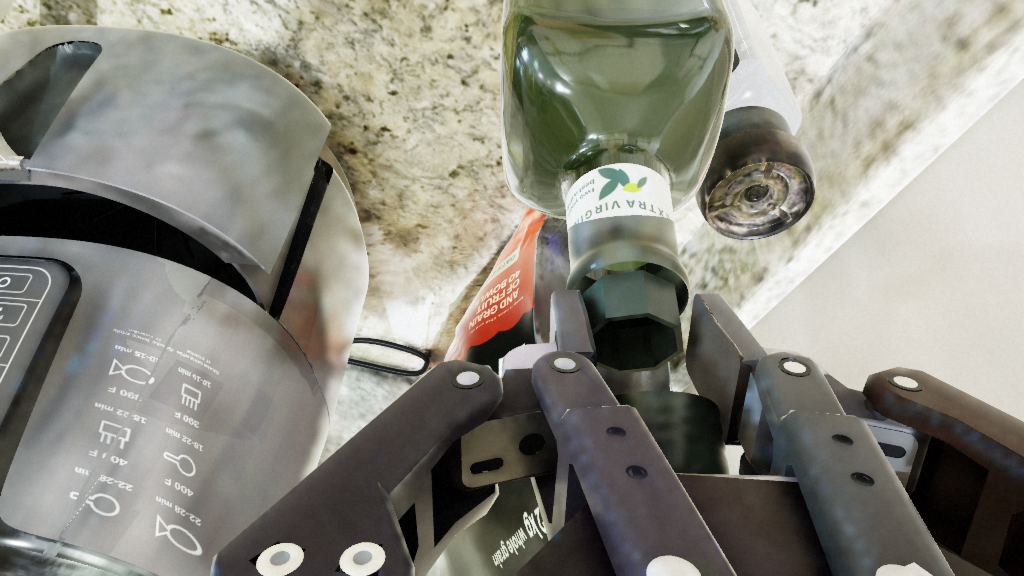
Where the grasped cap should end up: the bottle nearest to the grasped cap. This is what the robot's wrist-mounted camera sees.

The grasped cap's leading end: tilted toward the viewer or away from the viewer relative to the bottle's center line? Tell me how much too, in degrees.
toward, 10.6°
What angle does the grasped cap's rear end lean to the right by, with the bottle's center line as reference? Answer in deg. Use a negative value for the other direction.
-0.9
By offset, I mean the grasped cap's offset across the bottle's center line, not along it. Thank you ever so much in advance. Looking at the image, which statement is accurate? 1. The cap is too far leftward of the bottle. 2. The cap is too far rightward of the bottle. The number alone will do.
2
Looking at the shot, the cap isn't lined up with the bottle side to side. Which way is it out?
Right
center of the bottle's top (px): (632, 345)
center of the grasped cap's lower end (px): (648, 415)
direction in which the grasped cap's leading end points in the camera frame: [0.01, -0.87, 0.50]
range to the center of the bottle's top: 16.7 cm
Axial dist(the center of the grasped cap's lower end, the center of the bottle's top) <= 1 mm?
no
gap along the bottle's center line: 0.0196 m
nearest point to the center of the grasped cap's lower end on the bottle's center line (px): (640, 415)
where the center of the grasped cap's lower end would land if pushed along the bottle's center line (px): (640, 344)
